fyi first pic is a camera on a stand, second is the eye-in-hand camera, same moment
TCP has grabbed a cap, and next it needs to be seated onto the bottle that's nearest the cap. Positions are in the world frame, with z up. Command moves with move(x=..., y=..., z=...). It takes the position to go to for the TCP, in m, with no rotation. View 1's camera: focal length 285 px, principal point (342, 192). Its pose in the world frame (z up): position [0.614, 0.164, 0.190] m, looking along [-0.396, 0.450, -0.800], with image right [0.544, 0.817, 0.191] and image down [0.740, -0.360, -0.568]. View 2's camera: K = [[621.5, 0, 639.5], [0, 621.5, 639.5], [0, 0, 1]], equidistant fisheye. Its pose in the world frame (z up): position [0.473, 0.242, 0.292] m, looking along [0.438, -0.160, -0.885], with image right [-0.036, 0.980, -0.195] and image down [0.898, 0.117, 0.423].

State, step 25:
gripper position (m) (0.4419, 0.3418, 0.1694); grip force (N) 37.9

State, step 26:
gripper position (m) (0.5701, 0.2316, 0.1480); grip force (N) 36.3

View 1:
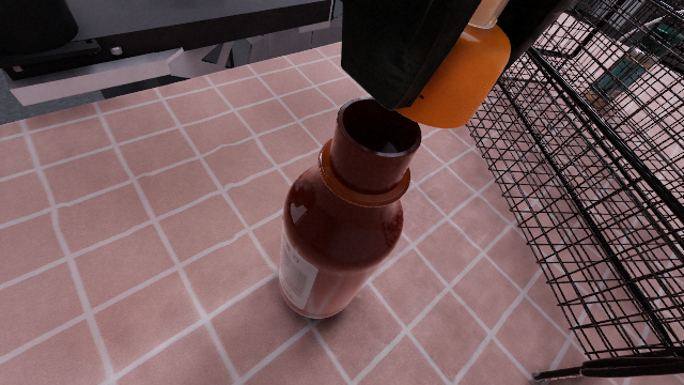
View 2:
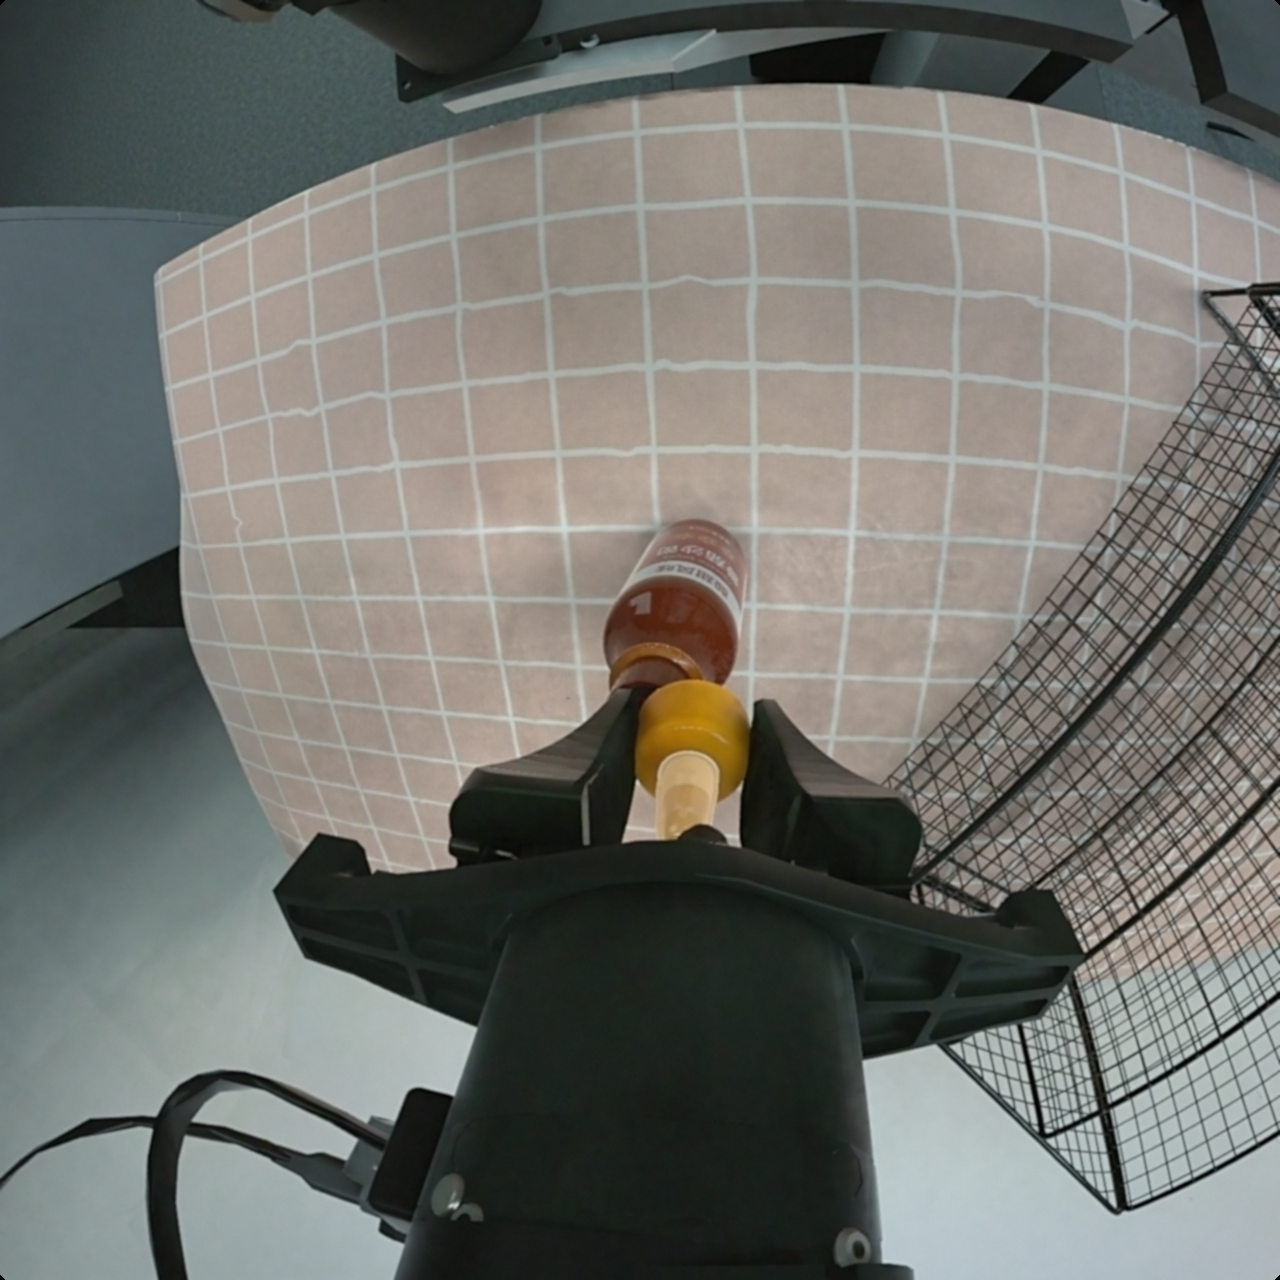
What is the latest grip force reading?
36.3 N
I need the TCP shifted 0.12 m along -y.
move(x=0.5701, y=0.1116, z=0.1480)
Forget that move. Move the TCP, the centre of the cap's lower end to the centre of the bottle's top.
move(x=0.5723, y=0.2165, z=0.1426)
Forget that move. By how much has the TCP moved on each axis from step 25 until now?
(0.1282, -0.1102, -0.0214)
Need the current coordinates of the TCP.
(0.5701, 0.2316, 0.1480)
